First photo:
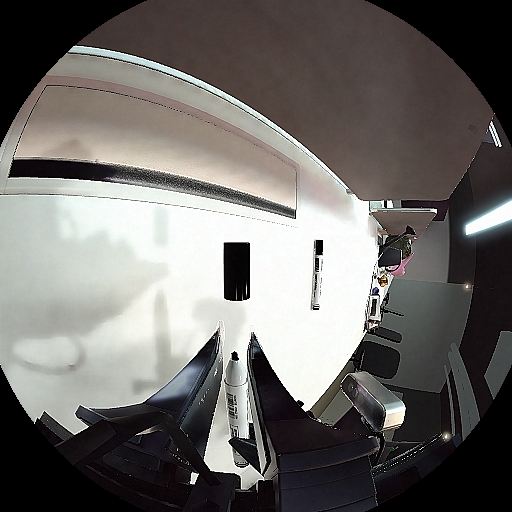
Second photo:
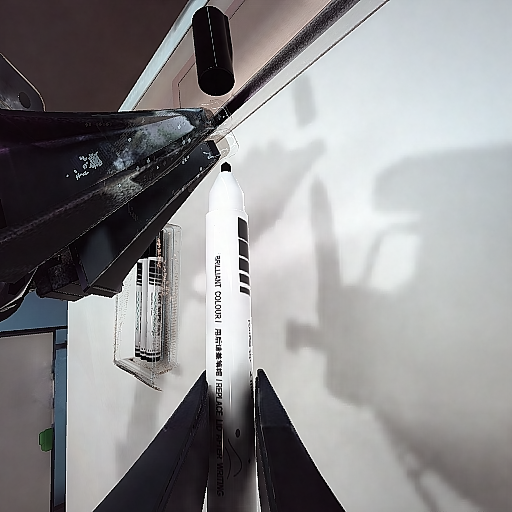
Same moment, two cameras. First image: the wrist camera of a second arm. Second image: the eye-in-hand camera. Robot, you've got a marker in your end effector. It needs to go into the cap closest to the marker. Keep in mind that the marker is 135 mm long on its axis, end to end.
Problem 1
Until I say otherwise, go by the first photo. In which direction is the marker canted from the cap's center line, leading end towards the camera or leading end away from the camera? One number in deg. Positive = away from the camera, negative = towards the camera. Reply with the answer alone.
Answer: 5

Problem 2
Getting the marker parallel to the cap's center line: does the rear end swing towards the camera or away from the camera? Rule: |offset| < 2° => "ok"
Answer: away
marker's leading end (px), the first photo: [234, 350]
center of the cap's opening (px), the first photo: [236, 297]
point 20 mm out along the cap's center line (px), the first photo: [237, 329]
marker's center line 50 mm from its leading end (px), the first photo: [237, 408]
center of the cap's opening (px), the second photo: [216, 82]
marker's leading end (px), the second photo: [225, 161]
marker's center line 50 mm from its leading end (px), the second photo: [228, 288]
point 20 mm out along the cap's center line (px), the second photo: [221, 124]
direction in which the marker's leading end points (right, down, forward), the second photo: [-0.04, -0.97, 0.23]
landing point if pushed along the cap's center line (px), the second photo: [216, 86]
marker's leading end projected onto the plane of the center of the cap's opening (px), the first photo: [233, 297]
